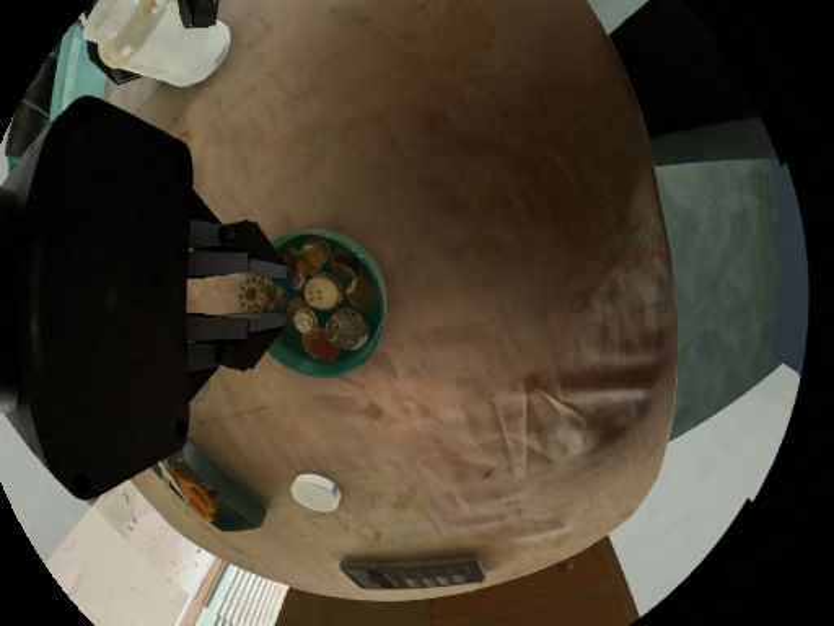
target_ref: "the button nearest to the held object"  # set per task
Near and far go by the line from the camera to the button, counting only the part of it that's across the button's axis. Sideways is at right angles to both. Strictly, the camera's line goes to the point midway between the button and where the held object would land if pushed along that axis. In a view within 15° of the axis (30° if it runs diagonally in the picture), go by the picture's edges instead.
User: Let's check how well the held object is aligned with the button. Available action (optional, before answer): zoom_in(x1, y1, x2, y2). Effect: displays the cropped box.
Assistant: zoom_in(190, 220, 360, 390)
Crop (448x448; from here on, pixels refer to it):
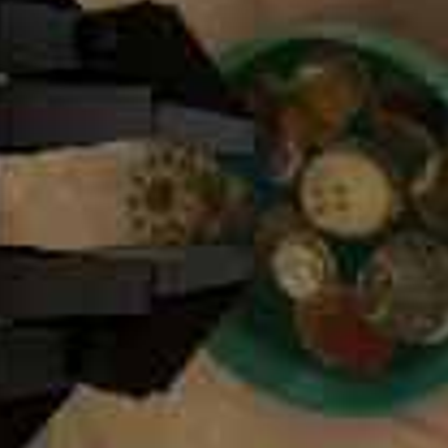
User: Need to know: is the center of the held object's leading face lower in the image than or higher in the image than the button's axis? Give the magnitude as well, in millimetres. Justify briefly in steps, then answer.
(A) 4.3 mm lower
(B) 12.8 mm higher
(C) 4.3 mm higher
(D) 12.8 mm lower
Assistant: Leading end at x=189, y=199, button at x=221, y=203
Gap along the axis ≈ 14.1 mm
Pushed straight on, it lands at x=219, y=182
Its miss has a component of 18.7 px up in the image
Scale that way ≈ 4.3 px/mm
Offset = 18.7 / 4.3 = 4.3 mm
=> C
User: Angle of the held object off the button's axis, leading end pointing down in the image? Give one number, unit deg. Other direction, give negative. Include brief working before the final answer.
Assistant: Leading end at x=189, y=199
10 mm back along its center line: x=164, y=199
If it were straight, that would be at x=166, y=212
The difference has a component of 12.0 px up in the image
At about 4.86 px/mm, that's 12.0 / 4.86 = 2.5 mm
Its tail end leans asin(2.5 / 10) = 14° that way, so its leading end points down in the image
=> +14
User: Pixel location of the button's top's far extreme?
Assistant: x=194, y=218
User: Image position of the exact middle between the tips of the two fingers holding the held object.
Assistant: x=193, y=199
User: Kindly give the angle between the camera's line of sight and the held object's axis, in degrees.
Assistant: 32°
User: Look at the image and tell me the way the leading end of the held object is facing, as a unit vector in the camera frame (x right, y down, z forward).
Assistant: [0.05, -0.05, 1.00]
